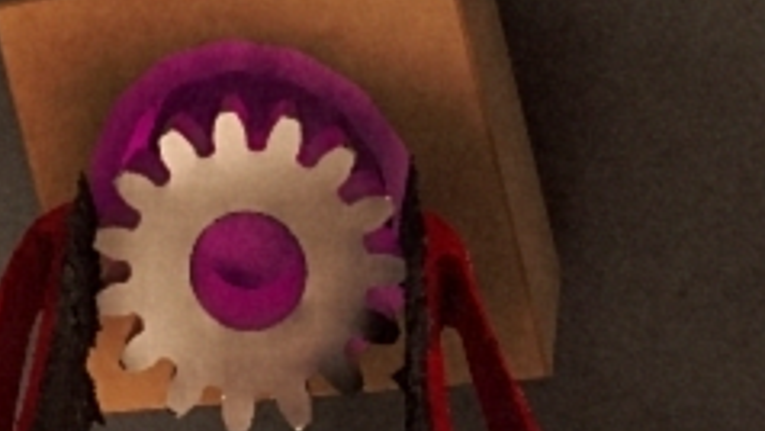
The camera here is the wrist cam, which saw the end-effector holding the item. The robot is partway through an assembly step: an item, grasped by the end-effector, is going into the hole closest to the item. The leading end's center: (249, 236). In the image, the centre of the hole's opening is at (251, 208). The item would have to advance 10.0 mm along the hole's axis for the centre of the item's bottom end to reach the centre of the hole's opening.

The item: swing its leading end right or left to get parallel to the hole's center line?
Right

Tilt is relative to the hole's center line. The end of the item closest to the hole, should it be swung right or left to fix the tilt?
It should be swung right.

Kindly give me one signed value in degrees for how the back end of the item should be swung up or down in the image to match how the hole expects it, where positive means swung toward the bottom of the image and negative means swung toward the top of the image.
+12.8°

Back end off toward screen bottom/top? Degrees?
Toward screen top, 12.8°

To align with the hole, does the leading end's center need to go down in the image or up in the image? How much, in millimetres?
0 mm

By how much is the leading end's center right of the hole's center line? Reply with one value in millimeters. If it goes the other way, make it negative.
2

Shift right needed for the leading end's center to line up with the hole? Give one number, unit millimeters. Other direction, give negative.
-2

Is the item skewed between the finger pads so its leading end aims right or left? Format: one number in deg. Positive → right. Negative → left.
0.1
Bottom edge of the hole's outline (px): (249, 342)
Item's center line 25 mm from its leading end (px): (247, 271)
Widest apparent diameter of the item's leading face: 290 px
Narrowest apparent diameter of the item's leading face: 278 px
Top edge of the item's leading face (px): (251, 93)
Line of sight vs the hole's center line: 25.5°
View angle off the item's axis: 10.1°
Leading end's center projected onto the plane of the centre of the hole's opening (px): (265, 212)
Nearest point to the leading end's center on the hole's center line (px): (235, 232)
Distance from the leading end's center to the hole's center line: 2 mm
